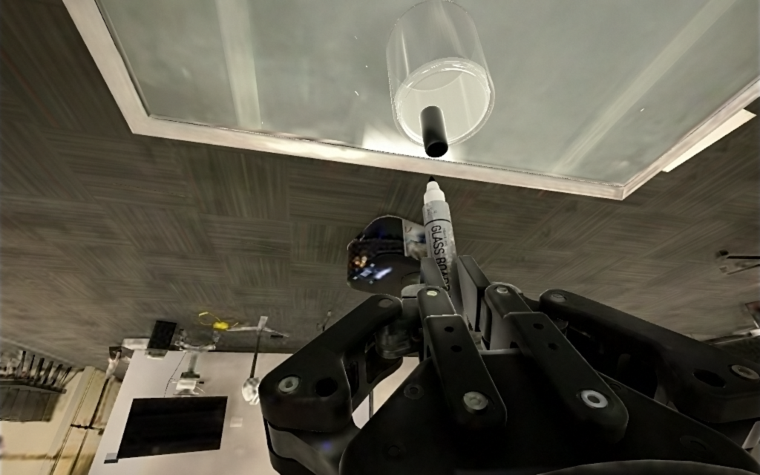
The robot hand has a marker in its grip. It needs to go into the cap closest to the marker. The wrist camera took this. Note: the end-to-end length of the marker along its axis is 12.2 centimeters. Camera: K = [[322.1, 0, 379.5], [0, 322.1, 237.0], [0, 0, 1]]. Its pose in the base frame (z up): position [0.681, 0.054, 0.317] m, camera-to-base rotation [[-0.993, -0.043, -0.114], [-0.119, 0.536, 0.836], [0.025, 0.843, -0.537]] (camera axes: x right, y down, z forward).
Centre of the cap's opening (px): [436, 149]
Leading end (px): [431, 176]
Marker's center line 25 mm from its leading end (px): [435, 209]
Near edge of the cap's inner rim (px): [435, 142]
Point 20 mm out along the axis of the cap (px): [440, 170]
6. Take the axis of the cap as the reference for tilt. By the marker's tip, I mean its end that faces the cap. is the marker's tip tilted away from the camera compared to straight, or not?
no
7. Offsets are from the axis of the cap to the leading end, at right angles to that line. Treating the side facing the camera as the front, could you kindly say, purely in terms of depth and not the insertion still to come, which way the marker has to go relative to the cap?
Toward the back
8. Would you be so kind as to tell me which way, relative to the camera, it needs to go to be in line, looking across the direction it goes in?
Away from the camera
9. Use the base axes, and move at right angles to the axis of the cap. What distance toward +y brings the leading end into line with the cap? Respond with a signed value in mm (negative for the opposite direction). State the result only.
+4
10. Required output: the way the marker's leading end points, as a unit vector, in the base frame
[0.01, -0.05, -1.00]
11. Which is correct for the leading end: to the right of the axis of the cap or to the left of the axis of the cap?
Left
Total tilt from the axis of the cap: 2.9°
